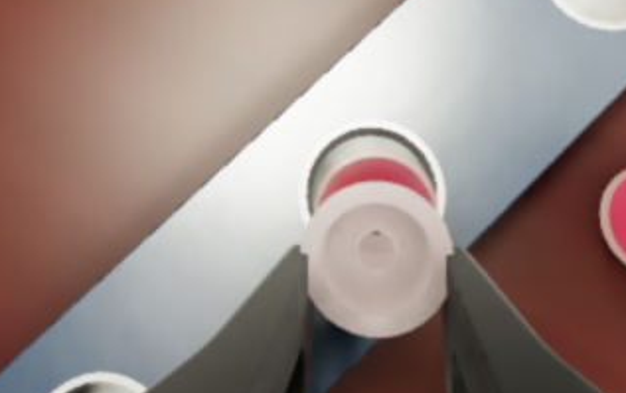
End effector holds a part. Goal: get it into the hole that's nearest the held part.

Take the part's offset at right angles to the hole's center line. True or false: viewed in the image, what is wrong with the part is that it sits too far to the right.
True
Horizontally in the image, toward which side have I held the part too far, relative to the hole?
The right.
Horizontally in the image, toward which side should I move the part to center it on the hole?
The left.
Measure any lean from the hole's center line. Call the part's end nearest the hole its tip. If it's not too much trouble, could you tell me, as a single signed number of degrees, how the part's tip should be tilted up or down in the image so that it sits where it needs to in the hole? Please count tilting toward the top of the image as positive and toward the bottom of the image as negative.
-15.6°
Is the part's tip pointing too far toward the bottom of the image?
No
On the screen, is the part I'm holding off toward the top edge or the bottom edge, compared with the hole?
bottom
